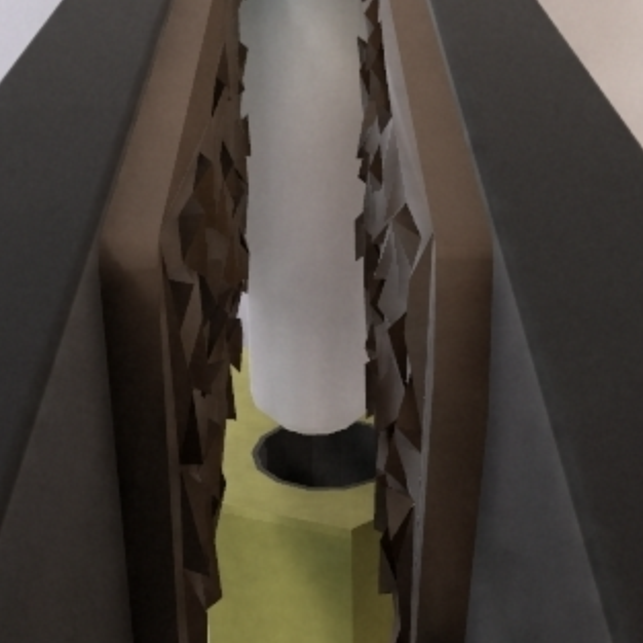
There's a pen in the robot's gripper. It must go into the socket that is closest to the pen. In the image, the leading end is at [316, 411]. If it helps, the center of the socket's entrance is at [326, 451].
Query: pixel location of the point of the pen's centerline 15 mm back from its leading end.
[312, 236]
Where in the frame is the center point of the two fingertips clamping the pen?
[303, 58]
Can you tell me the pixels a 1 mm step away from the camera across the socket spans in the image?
6.2
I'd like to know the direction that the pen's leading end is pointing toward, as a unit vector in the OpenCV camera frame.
[0.01, 0.96, 0.29]
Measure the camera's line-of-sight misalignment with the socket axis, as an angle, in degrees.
62.1°
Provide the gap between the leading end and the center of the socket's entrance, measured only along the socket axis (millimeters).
3 mm
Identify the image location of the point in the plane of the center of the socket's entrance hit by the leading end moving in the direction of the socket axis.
[317, 452]
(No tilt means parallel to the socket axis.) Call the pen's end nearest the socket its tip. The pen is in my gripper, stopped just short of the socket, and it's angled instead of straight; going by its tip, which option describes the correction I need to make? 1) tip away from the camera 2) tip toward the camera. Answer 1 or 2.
2
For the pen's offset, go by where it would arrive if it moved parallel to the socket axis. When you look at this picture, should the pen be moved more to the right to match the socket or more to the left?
right
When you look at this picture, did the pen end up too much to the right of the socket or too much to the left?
left
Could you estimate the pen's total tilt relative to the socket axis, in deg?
6.7°
